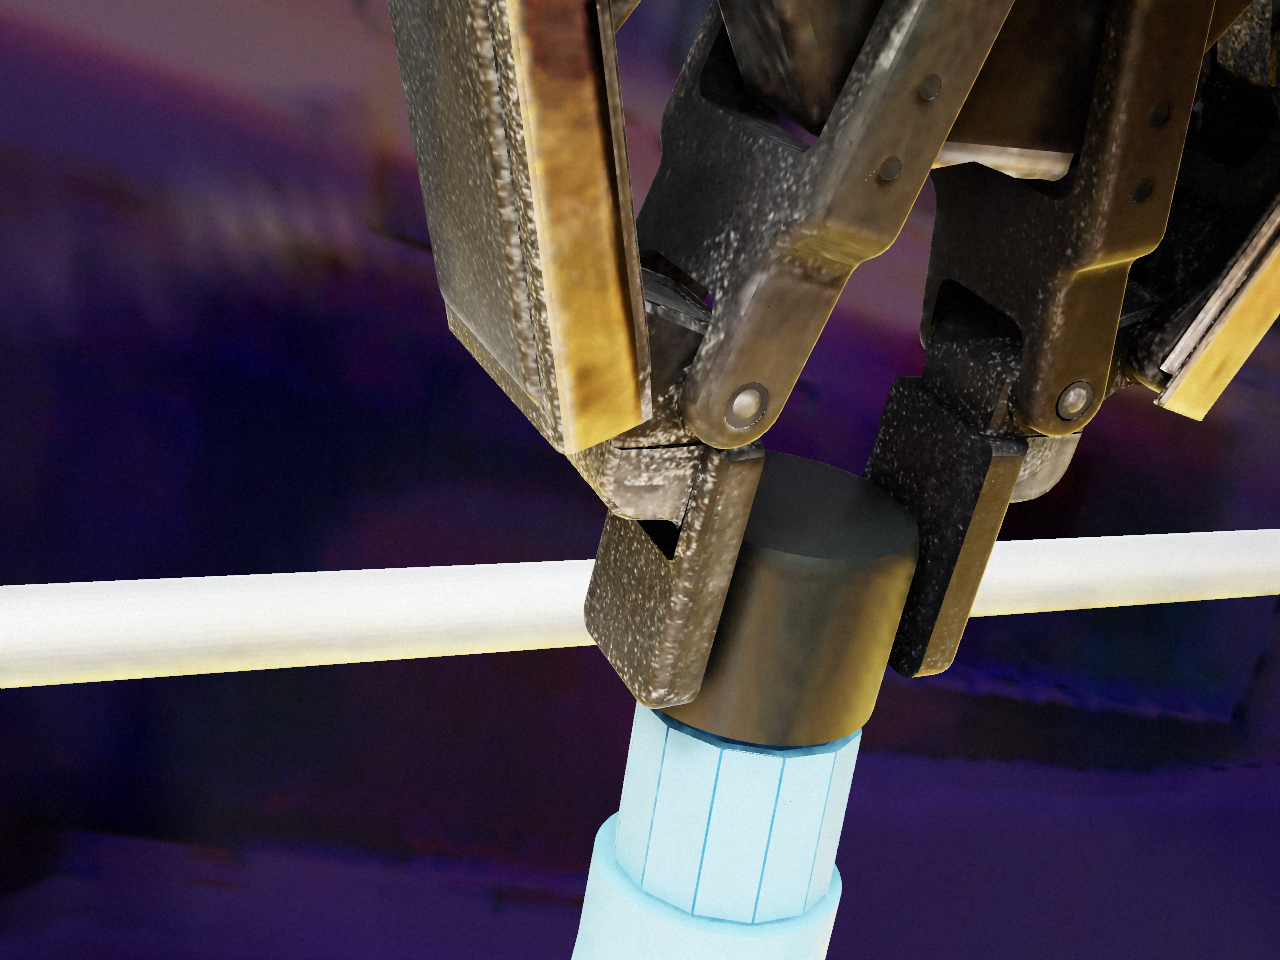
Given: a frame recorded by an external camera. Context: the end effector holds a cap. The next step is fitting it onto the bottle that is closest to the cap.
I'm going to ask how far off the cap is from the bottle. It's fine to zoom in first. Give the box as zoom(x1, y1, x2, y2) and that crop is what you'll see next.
zoom(540, 430, 980, 870)
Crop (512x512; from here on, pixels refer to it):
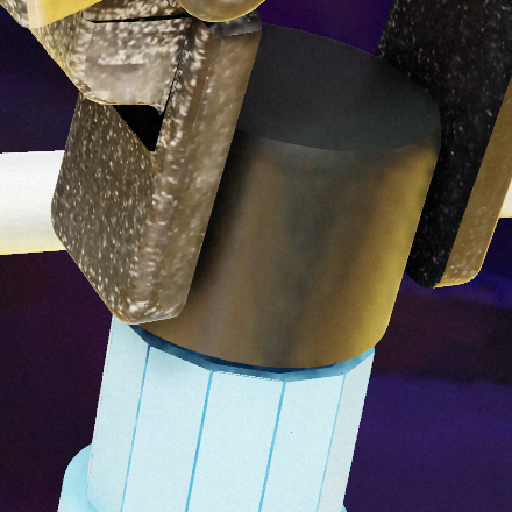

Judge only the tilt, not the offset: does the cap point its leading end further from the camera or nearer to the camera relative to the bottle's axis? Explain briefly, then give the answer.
If it were straight, the cap would be seen about 66° from end-on
It's seen about 62° from end-on
Its top leans 66 - 62 = 4° nearer to the camera, so its leading end points further from the camera
Answer: further

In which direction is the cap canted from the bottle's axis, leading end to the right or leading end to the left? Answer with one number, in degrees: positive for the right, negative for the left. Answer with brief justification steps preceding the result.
Leading end at [236, 282]
20 mm back along its center line: [271, 133]
If it were straight, that would be at [264, 128]
The difference has a component of 7.4 px to the right
At about 8.6 px/mm, that's 7.4 / 8.6 = 0.9 mm
Its top leans asin(0.9 / 20) = 3° that way, so its leading end points to the left
Answer: -3

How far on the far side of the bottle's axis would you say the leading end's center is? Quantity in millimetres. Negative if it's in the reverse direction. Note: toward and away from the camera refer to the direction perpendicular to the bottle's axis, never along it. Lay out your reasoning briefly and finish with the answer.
Leading end at [236, 282], bottle at [244, 316]
Gap along the axis ≈ 3.7 mm
Pushed straight on, it lands at [231, 310]
Its miss has a component of 3.0 px further from the camera
Scale that way ≈ 3.49 px/mm
Offset = 3.0 / 3.49 = 0.9 mm
Answer: 0.9
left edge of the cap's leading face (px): [85, 247]
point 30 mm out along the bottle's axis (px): [287, 82]
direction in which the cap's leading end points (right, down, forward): [-0.18, 0.91, 0.37]
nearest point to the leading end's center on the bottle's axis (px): [249, 288]
